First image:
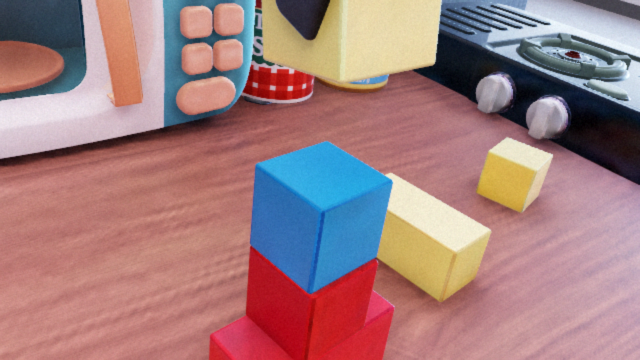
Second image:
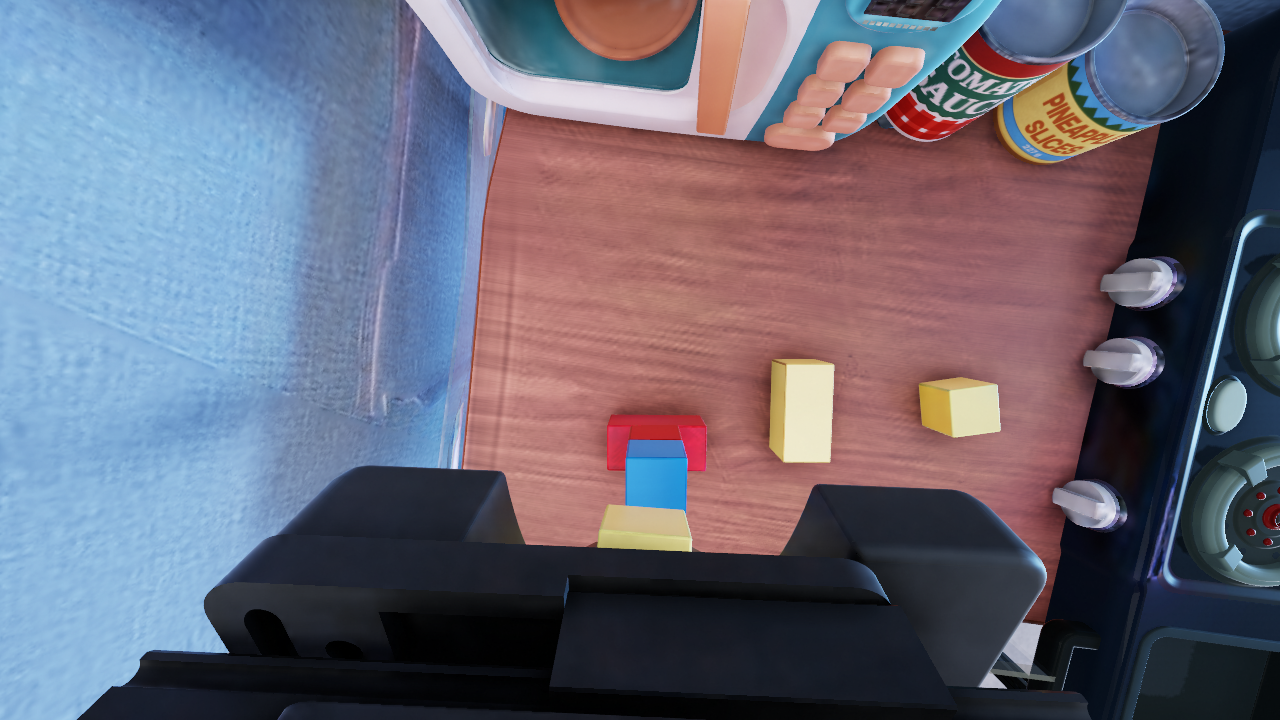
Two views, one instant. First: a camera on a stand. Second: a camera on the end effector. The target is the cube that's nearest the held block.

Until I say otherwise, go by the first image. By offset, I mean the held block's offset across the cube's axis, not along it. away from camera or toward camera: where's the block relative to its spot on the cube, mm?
toward camera, 9.8 mm
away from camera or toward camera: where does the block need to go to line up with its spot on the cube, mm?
away from camera, 9.8 mm
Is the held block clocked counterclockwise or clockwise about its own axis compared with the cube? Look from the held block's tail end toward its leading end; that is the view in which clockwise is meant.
Clockwise
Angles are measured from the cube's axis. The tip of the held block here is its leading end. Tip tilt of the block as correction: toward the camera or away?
As correction, the tip should be tilted 6° away from the camera.
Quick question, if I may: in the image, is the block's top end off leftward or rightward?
It is off 6° leftward.
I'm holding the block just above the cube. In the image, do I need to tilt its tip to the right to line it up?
No
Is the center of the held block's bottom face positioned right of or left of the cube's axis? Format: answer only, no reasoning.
Right
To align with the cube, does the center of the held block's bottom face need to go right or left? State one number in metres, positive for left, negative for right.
+0.0018
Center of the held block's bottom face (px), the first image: (348, 63)
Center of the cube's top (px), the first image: (324, 171)
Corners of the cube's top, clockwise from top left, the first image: (253, 162), (327, 139), (396, 180), (321, 211)
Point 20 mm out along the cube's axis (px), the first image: (334, 107)
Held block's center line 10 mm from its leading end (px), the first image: (349, 19)
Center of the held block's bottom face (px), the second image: (642, 544)
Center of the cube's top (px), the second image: (656, 487)
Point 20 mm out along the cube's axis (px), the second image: (657, 506)
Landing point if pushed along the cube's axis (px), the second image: (643, 503)
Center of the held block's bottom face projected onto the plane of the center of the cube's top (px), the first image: (328, 190)
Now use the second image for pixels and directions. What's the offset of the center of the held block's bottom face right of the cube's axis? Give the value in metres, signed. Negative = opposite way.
-0.0064
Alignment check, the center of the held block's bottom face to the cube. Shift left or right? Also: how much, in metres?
0.0064 m right
